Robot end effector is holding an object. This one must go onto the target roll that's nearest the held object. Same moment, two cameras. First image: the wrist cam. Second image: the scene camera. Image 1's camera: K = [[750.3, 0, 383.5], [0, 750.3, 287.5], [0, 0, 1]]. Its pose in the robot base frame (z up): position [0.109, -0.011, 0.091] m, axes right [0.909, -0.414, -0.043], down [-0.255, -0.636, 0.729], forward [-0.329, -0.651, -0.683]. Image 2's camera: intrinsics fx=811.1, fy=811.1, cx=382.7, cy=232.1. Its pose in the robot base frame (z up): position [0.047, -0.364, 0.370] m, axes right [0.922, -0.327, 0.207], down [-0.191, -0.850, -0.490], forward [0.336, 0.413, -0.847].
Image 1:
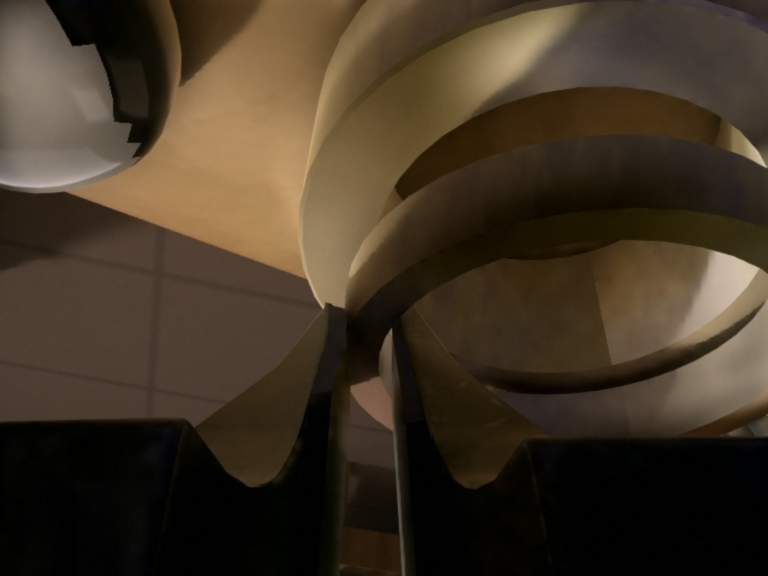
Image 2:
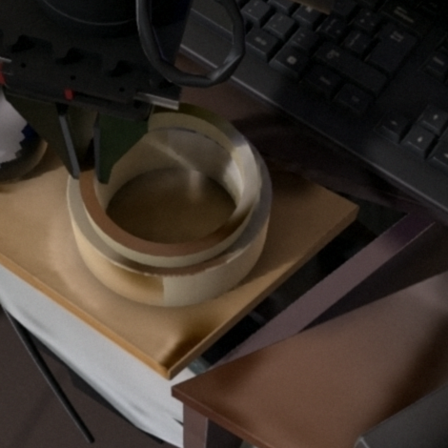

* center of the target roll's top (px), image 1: (567, 256)
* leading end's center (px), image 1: (570, 304)
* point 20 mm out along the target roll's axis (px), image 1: (580, 332)
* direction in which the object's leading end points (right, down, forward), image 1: [0.02, -0.81, 0.59]
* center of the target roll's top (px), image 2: (172, 187)
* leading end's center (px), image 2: (171, 188)
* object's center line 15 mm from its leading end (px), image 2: (170, 176)
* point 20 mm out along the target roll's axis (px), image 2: (171, 167)
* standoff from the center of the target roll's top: 0.79 cm
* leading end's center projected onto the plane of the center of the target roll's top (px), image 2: (171, 196)
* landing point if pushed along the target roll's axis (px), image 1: (565, 275)

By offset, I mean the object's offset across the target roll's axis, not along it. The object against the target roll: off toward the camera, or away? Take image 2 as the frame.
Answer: toward the camera

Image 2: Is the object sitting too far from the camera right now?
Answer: No

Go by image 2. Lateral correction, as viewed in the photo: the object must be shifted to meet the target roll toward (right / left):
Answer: Right

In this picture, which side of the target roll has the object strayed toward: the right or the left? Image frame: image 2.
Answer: It has strayed toward the left.

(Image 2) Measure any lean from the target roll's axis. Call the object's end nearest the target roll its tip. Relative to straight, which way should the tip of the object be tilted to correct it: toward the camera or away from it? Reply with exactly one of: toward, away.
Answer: toward

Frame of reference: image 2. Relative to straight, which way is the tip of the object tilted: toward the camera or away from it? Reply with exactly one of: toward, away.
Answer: away

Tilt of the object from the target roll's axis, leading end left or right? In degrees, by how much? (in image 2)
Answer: right, 1°

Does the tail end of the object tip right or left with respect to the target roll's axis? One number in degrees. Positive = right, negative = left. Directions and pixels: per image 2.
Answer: -1
